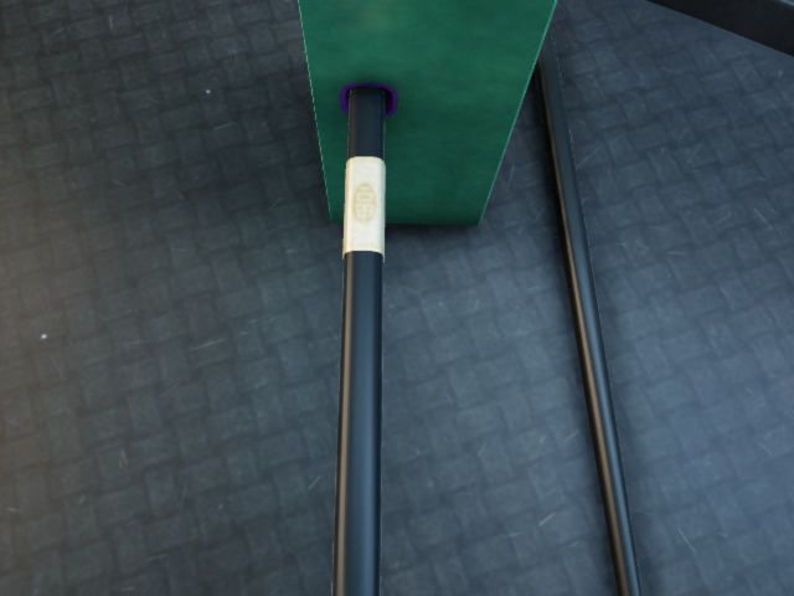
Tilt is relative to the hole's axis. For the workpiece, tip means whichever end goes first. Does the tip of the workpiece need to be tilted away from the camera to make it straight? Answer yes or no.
no
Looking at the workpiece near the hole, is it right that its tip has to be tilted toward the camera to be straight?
Yes
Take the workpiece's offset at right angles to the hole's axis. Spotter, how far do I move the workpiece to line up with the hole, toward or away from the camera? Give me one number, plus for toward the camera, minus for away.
-3.3 mm
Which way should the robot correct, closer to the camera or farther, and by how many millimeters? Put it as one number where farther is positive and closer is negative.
+3.3 mm
